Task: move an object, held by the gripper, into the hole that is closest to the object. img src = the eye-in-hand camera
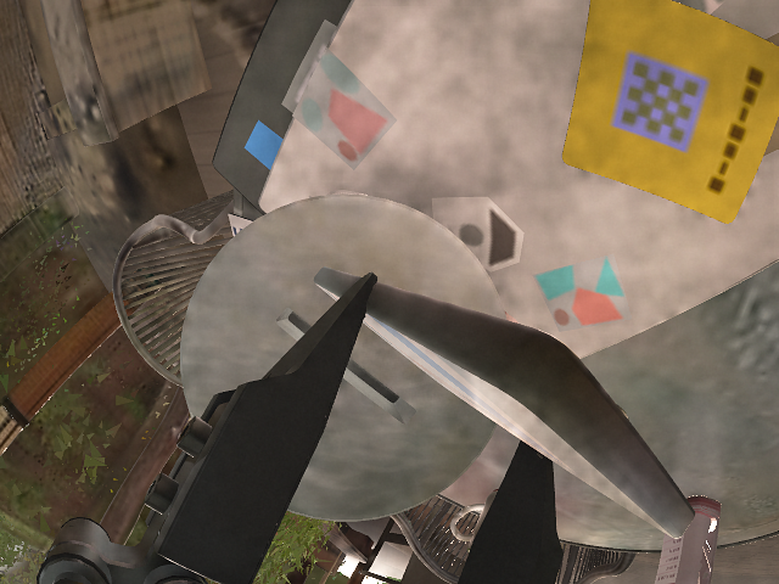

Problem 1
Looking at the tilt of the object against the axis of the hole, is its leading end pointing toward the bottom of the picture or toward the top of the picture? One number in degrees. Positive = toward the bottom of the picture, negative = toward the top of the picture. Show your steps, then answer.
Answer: Leading end at x=385, y=328
50 mm back along its center line: x=452, y=369
If it were straight, that would be at x=409, y=342
The difference has a component of 29.8 px toward the bottom of the picture
At about 4.19 px/mm, that's 29.8 / 4.19 = 7.1 mm
Its rear end leans asin(7.1 / 50) = 8° that way, so its leading end points toward the top of the picture
=> -8
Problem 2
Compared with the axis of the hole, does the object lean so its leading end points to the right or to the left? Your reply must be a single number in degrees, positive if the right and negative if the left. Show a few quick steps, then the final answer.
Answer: Leading end at x=385, y=328
50 mm back along its center line: x=452, y=369
If it were straight, that would be at x=409, y=342
The difference has a component of 45.5 px to the right
At about 4.13 px/mm, that's 45.5 / 4.13 = 11.0 mm
Its rear end leans asin(11.0 / 50) = 13° that way, so its leading end points to the left
=> -13
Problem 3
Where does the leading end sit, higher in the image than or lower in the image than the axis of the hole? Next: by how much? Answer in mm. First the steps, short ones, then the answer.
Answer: Leading end at x=385, y=328, hole at x=346, y=368
Gap along the axis ≈ 11.6 mm
Pushed straight in, it lands at x=381, y=327
Its miss has a component of 41.0 px toward the top of the picture
Scale that way ≈ 2.59 px/mm
Offset = 41.0 / 2.59 = 15.8 mm
=> higher, 15.8 mm
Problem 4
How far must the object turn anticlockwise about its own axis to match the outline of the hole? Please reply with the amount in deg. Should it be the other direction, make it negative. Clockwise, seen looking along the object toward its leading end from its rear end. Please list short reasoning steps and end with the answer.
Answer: Across its leading end, its midline runs from x=379, y=336 to x=390, y=321
Matched to the hole, that would run from x=379, y=336 to x=390, y=321
So it's rolled about 0°
=> 0
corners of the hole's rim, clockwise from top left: x=287, y=306, x=417, y=410, x=405, y=425, x=274, y=322
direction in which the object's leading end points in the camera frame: [-0.34, -0.11, 0.93]
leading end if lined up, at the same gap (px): x=347, y=373
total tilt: 15°
